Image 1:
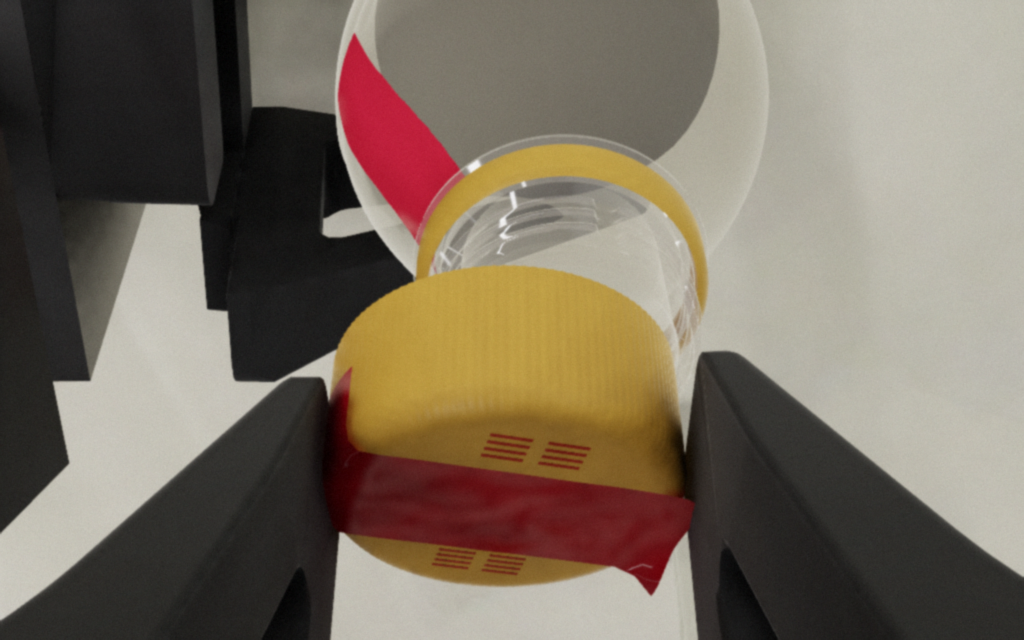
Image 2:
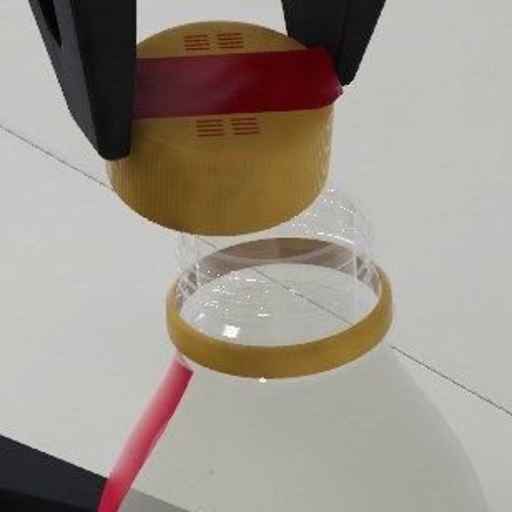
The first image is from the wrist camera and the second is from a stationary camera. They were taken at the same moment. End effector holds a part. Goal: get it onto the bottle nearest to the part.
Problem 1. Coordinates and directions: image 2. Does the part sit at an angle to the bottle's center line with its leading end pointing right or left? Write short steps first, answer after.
Leading end at (216, 160)
10 mm back along its center line: (219, 101)
If it were straight, that would be at (210, 92)
The difference has a component of 8.1 px right
At about 7.77 px/mm, that's 8.1 / 7.77 = 1.0 mm
Its back end leans asin(1.0 / 10) = 6° that way, so its leading end points left
So: Left
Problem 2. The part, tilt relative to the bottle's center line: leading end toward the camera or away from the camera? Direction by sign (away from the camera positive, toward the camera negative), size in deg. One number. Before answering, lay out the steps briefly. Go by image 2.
If it were straight, the part would be seen about 62° from end-on
It's seen about 49° from end-on
Its back end leans 62 - 49 = 13° toward the camera, so its leading end points away from the camera
So: 13
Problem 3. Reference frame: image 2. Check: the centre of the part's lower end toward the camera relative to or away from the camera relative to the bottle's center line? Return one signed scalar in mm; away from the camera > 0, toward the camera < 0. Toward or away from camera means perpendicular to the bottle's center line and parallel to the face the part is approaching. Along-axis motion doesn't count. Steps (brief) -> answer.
Image 2: leading end at (216, 160), bottle at (272, 216)
Image 1: leading end at (504, 382), bottle at (565, 363)
Let g be the gap along the axis, d the offset away from image 2's camera, and s the offset to the right in image 2
s ≈ -6.8 mm
In image 2 it looks 8.0 mm out along the axis: 0.87 g + 0.5 d + 0.01 s = 8.0
In image 1 it looks 1.4 mm out along the axis: 0.61 g - 0.73 d + 0.31 s = 1.4
Solving: g = 8.1 mm, d = 2.0 mm
So: 2.0
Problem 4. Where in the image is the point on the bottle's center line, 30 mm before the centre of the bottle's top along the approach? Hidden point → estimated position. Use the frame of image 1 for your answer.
(576, 616)
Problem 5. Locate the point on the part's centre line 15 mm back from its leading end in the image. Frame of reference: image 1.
(505, 534)
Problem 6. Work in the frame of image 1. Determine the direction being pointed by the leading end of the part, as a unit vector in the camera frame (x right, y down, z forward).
[-0.01, -0.76, 0.65]
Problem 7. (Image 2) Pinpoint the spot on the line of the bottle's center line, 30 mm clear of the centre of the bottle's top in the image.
(258, 8)
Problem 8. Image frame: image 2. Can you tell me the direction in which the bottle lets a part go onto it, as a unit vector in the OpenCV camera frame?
[0.14, 0.81, 0.56]
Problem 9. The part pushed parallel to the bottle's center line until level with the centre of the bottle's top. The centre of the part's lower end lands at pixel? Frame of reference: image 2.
(221, 213)
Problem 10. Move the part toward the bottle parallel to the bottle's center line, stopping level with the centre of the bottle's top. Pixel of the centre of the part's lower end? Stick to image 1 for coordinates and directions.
(505, 327)
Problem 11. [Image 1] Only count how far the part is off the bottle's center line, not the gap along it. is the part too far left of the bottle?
yes
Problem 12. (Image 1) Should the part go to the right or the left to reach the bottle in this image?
The right
